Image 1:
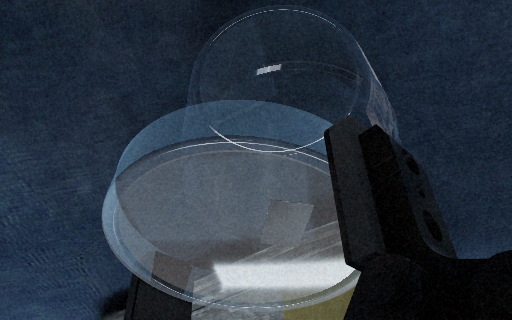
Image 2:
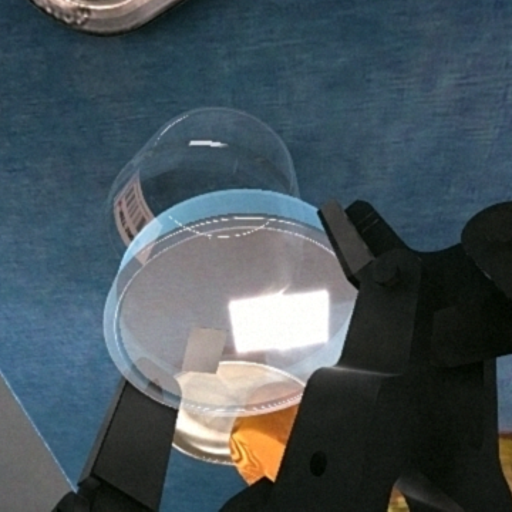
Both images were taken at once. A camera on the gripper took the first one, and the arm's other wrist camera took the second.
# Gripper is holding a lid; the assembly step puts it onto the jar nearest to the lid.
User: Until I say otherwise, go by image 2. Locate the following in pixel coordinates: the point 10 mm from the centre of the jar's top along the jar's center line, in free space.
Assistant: (194, 273)
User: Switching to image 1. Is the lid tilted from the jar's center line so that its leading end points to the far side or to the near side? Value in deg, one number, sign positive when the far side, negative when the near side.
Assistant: -2
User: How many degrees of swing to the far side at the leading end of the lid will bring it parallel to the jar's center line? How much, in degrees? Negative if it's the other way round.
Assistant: 2
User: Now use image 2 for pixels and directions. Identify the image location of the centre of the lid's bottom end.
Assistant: (241, 296)
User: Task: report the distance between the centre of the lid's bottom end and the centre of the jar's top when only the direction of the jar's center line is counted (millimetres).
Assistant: 14.7 mm
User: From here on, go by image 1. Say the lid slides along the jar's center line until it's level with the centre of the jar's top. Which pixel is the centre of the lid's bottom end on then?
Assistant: (245, 176)
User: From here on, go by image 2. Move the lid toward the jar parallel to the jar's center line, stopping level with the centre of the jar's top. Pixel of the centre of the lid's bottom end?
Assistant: (243, 267)
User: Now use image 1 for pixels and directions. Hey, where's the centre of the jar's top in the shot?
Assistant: (294, 183)
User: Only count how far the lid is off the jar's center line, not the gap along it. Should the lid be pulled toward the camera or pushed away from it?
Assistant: pushed
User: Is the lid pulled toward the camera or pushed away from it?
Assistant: pulled
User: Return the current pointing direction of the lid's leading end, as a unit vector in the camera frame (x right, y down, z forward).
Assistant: [0.05, -0.68, 0.73]
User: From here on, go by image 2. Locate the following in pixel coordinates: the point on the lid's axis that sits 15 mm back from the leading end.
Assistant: (243, 332)
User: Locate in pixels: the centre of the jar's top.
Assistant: (199, 254)
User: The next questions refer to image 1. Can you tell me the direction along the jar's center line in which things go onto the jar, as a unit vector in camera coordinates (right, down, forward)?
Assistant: [-0.05, -0.65, 0.76]
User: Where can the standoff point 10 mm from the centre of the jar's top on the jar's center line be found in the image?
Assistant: (297, 204)
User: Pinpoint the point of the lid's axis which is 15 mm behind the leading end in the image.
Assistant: (243, 246)
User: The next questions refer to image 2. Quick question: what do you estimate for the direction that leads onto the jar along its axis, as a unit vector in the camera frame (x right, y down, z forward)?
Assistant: [0.02, -0.42, 0.91]
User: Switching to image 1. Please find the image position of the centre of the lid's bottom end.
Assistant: (247, 207)
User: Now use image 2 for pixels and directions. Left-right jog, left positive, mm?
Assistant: 17.6 mm
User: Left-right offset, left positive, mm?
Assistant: -17.6 mm
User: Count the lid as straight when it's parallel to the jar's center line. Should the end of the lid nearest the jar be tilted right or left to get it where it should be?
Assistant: right
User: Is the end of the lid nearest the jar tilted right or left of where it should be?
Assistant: left
